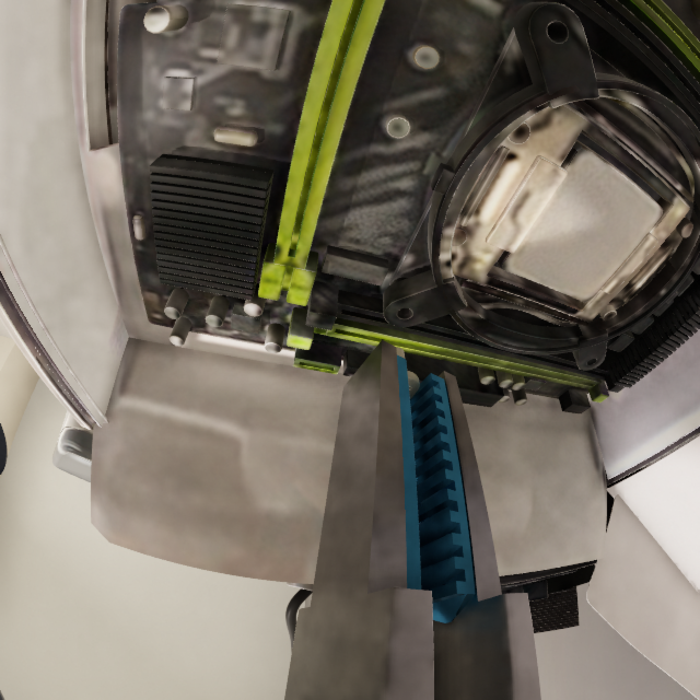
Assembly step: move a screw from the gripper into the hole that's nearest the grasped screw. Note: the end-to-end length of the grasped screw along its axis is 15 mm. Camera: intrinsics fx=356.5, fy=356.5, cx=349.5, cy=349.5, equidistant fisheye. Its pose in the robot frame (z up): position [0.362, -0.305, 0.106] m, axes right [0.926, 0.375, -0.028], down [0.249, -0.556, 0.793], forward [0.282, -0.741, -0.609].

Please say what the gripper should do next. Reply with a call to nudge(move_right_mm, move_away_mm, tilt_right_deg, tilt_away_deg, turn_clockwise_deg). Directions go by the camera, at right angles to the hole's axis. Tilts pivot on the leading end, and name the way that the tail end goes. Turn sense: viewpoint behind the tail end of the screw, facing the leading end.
nudge(3.1, -0.5, -4, 17, 0)
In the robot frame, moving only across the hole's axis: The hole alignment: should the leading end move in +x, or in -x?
+x
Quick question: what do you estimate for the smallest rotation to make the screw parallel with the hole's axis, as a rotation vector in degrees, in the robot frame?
[16, 5, 0]
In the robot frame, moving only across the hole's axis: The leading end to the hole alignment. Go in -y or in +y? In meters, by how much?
+y, 0.0020 m
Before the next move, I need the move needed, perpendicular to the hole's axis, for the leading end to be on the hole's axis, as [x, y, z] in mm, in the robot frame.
[2.4, 2.0, 0.0]
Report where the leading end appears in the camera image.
(396, 352)
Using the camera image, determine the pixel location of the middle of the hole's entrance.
(405, 314)
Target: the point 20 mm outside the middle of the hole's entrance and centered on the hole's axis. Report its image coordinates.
(410, 374)
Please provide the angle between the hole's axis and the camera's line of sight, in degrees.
47 degrees
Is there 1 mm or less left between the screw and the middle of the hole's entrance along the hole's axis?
no
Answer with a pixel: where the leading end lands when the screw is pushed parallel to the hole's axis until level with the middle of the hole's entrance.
(393, 316)
